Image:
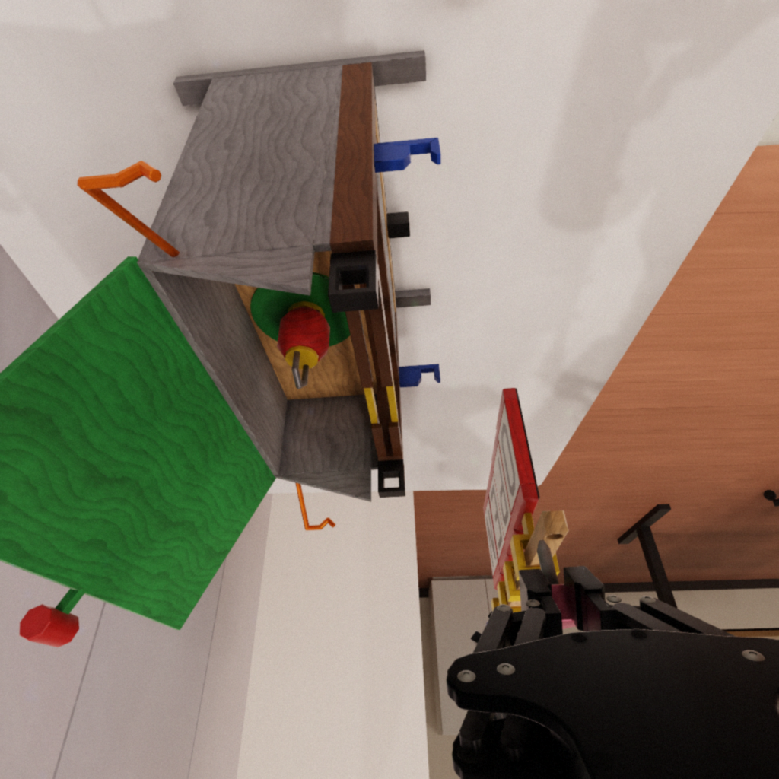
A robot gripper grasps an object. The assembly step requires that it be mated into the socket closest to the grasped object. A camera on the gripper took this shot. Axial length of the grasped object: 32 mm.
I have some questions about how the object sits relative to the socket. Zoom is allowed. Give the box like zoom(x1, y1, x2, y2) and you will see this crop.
zoom(470, 490, 590, 610)
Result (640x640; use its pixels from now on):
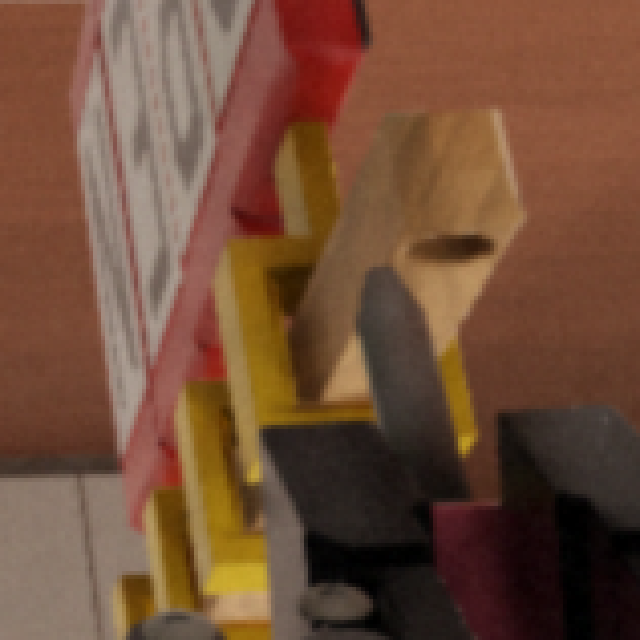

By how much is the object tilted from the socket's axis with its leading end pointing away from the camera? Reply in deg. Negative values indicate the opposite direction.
3

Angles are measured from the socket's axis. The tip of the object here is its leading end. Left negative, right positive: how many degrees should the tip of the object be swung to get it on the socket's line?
2°

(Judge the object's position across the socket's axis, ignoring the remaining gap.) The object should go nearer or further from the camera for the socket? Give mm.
Further, 5 mm.

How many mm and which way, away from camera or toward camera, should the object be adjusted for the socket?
5 mm away from the camera.

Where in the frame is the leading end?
[378, 270]

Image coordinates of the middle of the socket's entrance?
[450, 249]

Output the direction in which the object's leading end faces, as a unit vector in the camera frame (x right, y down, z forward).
[-0.04, -0.78, 0.62]

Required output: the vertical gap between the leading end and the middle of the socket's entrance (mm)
2 mm

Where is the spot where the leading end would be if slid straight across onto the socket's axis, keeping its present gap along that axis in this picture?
[457, 278]

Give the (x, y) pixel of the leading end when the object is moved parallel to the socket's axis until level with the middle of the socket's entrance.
[372, 240]
